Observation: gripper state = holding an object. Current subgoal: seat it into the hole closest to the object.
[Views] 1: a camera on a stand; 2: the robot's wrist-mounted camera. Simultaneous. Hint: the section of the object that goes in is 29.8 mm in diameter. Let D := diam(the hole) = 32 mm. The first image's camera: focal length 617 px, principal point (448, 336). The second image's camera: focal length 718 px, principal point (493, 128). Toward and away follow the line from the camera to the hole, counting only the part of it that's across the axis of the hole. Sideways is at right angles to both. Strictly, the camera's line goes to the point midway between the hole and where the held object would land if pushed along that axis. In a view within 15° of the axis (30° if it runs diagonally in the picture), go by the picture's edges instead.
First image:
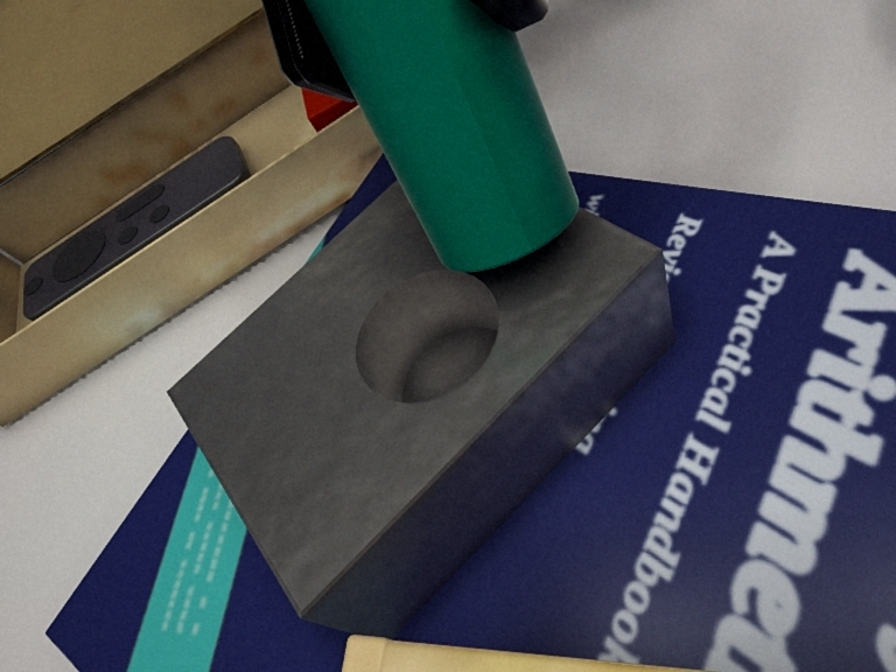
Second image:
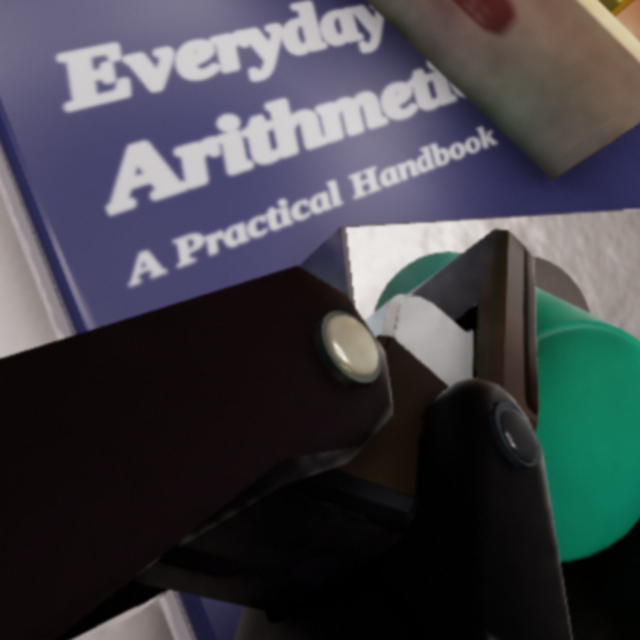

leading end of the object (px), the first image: (508, 231)
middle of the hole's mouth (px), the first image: (424, 332)
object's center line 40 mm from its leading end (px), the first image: (419, 31)
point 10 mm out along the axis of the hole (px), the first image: (404, 305)
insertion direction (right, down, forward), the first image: [0.36, 0.51, 0.78]
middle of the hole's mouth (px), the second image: (534, 325)
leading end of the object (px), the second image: (443, 324)
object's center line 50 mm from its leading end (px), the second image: (542, 414)
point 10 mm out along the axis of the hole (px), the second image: (558, 318)
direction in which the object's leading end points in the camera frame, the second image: [-0.34, 0.01, 0.94]
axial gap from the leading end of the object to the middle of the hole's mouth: 7.0 mm
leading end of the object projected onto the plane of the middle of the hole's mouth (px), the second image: (430, 330)
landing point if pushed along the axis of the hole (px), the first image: (518, 253)
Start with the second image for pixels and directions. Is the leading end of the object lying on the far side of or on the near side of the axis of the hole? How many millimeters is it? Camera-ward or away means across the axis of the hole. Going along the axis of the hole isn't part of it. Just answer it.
near side, 24.9 mm
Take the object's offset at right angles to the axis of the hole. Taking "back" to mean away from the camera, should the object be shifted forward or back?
back
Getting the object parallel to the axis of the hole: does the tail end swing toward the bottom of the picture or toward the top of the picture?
up
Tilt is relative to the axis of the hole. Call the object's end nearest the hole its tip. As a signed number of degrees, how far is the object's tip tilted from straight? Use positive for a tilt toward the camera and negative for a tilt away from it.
-14°
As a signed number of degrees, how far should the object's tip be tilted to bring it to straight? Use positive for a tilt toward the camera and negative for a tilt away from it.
+14°
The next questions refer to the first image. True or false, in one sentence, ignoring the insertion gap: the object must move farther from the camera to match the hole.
False, it must not move farther from the camera.
